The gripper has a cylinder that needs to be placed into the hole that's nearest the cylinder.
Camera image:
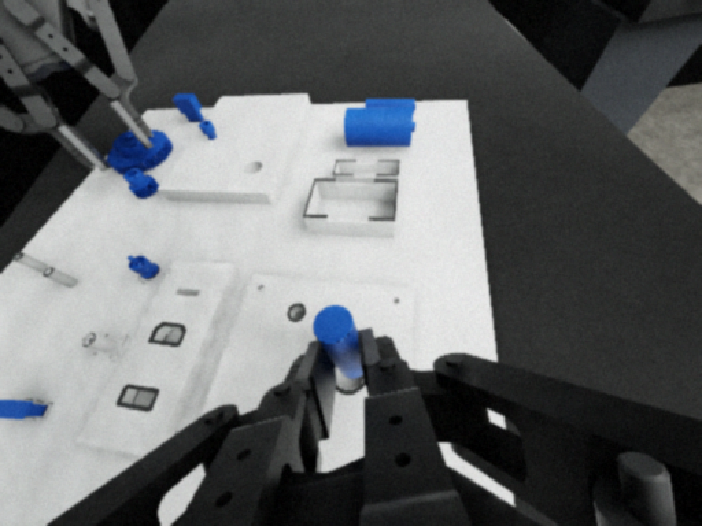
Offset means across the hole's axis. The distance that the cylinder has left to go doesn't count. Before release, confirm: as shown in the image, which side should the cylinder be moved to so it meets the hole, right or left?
Left
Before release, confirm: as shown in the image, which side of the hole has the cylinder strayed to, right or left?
Right
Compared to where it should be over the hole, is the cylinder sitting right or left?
right
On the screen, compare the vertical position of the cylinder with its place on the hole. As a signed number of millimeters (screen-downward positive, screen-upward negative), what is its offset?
-3.1 mm
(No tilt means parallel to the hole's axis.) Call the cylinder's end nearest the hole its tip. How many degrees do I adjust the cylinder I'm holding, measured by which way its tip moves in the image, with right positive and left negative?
-3.4°
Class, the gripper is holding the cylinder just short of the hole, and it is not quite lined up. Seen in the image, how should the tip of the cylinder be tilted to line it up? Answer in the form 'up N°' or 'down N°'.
up 6.3°
